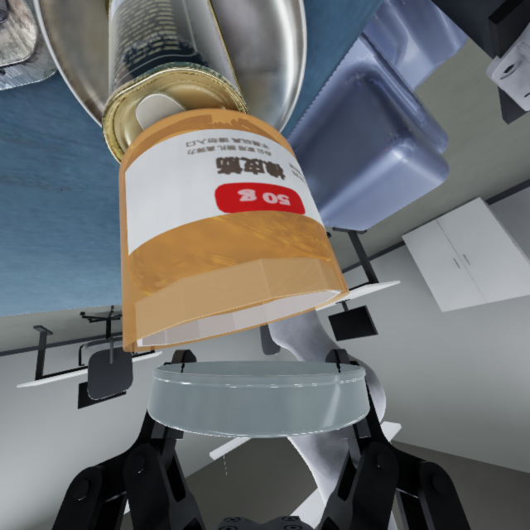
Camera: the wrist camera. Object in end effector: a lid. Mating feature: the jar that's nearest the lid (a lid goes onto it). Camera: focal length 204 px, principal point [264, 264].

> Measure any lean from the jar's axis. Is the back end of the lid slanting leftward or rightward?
It slants leftward.

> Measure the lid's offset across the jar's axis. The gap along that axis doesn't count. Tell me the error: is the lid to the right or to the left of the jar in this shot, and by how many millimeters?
To the right, 1.7 millimeters

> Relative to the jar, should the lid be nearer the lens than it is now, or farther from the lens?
Nearer

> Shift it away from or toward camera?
Toward

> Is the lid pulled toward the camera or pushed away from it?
pushed

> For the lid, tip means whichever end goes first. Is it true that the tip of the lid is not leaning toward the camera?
Yes

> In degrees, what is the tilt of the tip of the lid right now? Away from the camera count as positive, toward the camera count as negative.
+2.3°

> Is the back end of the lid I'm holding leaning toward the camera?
Yes.
